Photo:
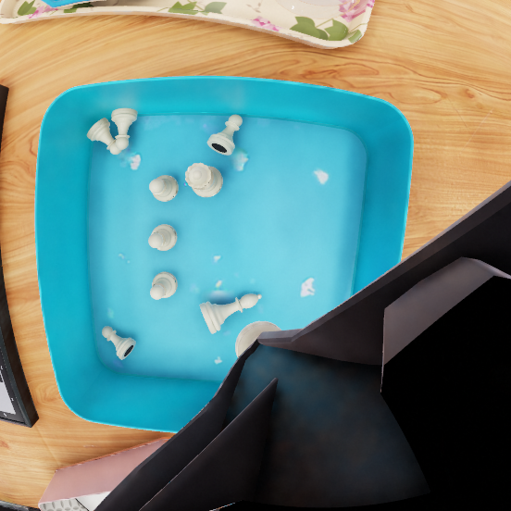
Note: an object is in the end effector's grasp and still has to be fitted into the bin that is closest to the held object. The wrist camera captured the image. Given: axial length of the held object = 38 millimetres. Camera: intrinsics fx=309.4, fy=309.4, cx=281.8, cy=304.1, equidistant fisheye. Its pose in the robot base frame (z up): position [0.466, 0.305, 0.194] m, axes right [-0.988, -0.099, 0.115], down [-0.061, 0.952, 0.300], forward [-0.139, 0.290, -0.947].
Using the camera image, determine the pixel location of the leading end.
[260, 345]
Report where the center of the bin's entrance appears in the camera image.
[205, 275]
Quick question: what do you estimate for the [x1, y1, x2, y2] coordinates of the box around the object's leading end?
[235, 320, 284, 369]
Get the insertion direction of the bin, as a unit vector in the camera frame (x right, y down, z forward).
[-0.11, -0.30, 0.95]
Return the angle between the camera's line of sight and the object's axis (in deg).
21
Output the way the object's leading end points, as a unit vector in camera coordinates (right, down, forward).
[-0.29, -0.15, 0.95]
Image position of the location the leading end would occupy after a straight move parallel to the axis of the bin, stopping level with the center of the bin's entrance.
[257, 323]
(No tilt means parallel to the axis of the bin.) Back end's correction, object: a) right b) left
b
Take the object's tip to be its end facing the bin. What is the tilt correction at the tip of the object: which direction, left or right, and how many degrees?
Right, 8°
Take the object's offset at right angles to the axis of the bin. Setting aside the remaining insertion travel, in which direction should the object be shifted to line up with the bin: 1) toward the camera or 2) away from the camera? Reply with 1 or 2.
1
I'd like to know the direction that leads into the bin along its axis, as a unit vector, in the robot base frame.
[0.00, 0.00, -1.00]
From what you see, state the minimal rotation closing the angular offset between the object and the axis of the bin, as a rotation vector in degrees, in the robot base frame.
[-9, 9, 0]
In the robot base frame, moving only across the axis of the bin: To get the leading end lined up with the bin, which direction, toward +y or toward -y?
-y
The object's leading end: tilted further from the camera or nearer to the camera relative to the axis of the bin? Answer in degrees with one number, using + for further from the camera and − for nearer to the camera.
10
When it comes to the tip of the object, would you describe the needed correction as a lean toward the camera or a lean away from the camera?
Toward
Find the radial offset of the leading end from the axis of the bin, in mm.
32
